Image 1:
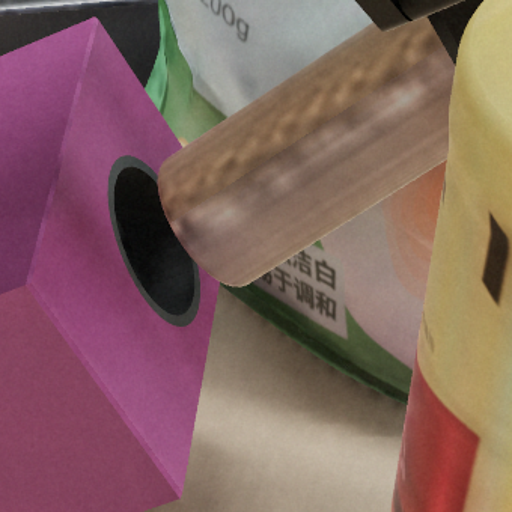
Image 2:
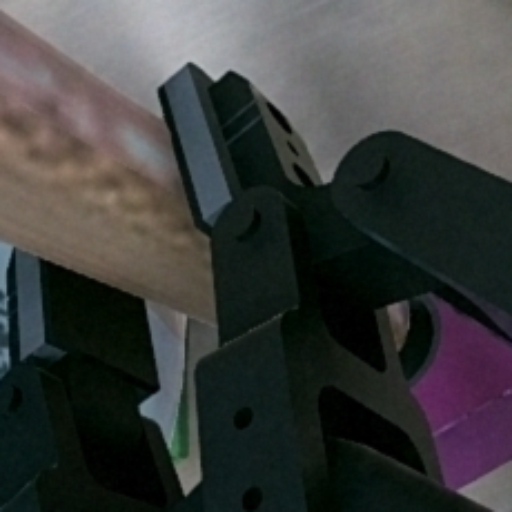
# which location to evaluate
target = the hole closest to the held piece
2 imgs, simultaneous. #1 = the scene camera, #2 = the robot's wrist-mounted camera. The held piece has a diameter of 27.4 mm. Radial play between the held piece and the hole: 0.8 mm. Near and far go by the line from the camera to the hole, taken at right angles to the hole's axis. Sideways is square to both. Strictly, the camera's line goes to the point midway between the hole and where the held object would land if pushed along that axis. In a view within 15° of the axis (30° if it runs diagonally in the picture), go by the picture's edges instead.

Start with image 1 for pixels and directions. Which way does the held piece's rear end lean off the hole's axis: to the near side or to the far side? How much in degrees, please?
3 deg to the near side

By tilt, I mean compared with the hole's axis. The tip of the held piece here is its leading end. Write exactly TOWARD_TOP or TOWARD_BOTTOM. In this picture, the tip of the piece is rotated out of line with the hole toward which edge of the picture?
TOWARD_BOTTOM

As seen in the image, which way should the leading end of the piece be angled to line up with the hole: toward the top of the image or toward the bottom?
top

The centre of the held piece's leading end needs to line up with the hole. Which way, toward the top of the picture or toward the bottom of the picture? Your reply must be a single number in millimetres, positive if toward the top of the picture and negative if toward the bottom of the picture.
0.3
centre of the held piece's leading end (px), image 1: (202, 224)
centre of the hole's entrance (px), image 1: (154, 240)
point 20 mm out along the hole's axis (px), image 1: (249, 204)
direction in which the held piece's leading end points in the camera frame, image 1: [-0.76, 0.48, 0.43]
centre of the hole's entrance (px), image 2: (380, 341)
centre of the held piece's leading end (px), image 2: (360, 323)
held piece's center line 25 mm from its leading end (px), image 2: (306, 295)
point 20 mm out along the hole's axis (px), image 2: (340, 306)
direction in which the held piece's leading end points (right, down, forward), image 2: [0.45, 0.26, 0.86]
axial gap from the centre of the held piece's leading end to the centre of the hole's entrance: 9.8 mm
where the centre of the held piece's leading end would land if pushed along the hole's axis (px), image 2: (378, 340)
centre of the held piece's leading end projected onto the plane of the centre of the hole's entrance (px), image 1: (156, 242)

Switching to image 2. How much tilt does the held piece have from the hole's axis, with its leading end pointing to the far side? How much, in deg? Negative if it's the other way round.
9
